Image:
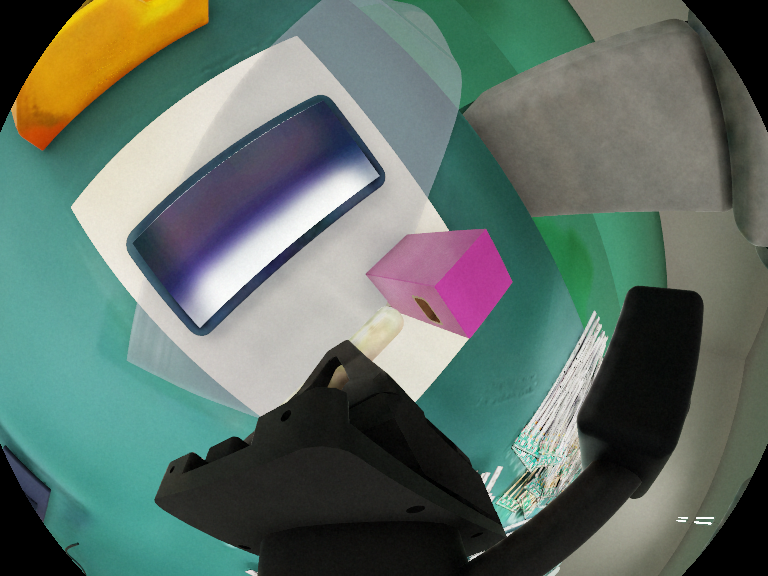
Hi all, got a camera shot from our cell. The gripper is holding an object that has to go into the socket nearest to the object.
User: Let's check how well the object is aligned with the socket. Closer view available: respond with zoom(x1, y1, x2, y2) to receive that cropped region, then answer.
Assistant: zoom(310, 210, 490, 390)
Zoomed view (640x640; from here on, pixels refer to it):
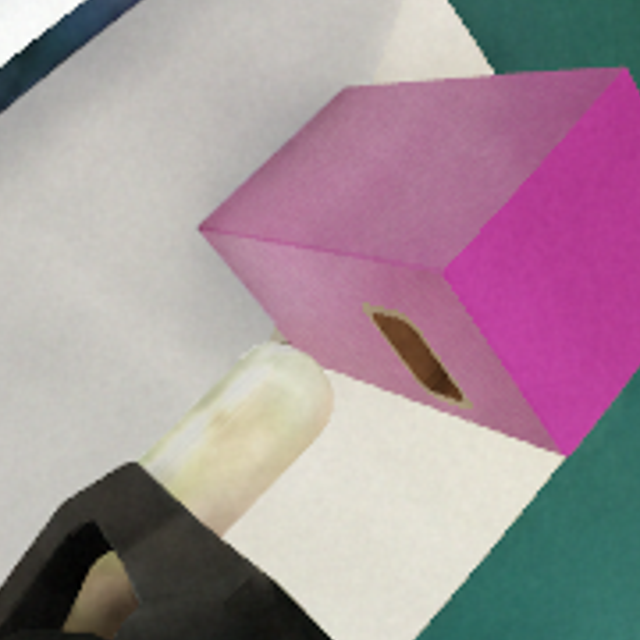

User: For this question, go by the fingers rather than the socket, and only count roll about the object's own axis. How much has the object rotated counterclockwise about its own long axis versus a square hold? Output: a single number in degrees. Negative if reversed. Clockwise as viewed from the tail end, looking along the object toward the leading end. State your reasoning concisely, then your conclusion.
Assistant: Across its leading end, its midline runs from (295, 341) to (327, 389)
Square in the fingers, that would run from (293, 340) to (330, 390)
So it's rolled about 7° clockwise
So: -7

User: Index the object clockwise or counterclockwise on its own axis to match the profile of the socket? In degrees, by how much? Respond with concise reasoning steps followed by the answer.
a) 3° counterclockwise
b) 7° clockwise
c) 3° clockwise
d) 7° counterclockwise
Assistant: Across its leading end, its midline runs from (295, 341) to (327, 389)
Matched to the socket, that would run from (293, 340) to (330, 390)
So it's rolled about 7° clockwise
So: d

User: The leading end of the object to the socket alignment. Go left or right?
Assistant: right

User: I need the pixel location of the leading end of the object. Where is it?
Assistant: (312, 365)

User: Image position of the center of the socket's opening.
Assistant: (417, 357)

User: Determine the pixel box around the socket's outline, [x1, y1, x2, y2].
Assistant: [365, 309, 469, 404]

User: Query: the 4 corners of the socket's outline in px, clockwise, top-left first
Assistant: (365, 309), (409, 321), (469, 404), (425, 389)

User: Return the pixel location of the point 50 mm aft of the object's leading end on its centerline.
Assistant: (84, 592)

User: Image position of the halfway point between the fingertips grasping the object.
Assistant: (140, 528)

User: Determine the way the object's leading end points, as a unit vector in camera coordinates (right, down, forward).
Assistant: [0.68, -0.65, 0.32]

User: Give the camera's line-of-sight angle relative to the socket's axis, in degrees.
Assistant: 72°

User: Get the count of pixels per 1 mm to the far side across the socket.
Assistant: 1.9

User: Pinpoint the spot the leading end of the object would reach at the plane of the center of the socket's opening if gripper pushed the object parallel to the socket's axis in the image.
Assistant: (365, 308)
